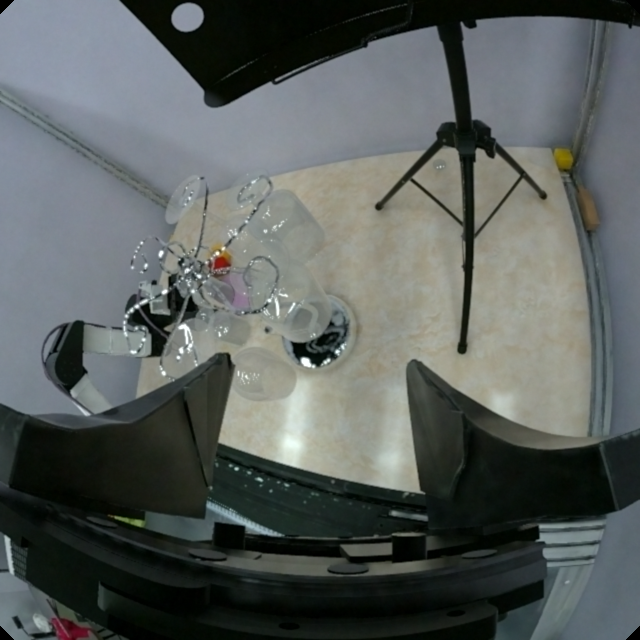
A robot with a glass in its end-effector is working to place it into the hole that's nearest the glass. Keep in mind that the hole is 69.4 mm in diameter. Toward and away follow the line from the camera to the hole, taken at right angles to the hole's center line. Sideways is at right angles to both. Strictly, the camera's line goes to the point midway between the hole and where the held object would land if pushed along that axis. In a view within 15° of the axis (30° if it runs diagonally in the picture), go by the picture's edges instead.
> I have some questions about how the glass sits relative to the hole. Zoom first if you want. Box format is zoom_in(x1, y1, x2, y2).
zoom_in(170, 240, 270, 340)
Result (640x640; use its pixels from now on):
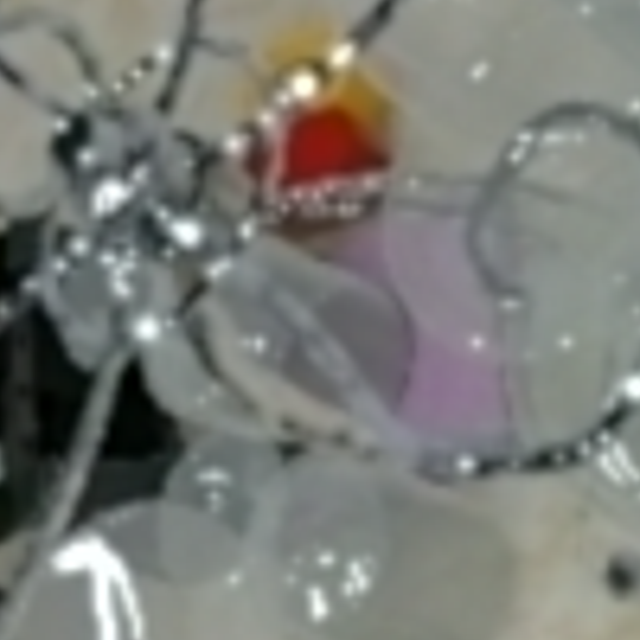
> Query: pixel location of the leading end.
[339, 371]
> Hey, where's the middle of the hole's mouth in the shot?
[343, 372]
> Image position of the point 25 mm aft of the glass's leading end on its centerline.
[293, 353]
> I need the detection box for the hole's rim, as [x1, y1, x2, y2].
[276, 283, 413, 461]
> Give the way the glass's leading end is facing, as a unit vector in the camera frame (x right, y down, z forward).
[0.42, 0.20, 0.88]
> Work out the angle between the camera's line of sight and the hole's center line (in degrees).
47
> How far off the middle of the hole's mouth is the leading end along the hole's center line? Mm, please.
Unclear from this far: about 0 to 68 mm. A closer look would settle it.
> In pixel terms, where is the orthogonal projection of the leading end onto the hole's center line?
[339, 370]
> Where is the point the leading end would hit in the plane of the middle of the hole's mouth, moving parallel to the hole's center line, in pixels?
[343, 372]
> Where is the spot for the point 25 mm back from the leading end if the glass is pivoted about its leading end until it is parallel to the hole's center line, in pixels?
[294, 349]
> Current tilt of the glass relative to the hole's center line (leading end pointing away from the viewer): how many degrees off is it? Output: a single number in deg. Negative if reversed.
1
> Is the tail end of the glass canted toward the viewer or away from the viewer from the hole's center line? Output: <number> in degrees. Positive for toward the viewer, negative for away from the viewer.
1
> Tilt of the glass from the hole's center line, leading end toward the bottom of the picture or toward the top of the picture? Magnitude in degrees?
3° up
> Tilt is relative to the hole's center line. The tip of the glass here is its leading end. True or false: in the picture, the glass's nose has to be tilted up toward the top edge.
False
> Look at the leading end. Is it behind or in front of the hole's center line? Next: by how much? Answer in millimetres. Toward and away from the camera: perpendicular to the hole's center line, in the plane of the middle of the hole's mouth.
Hard to tell from this view: probably between 12 mm in front and 3 mm behind. A closer look or another angle would help.
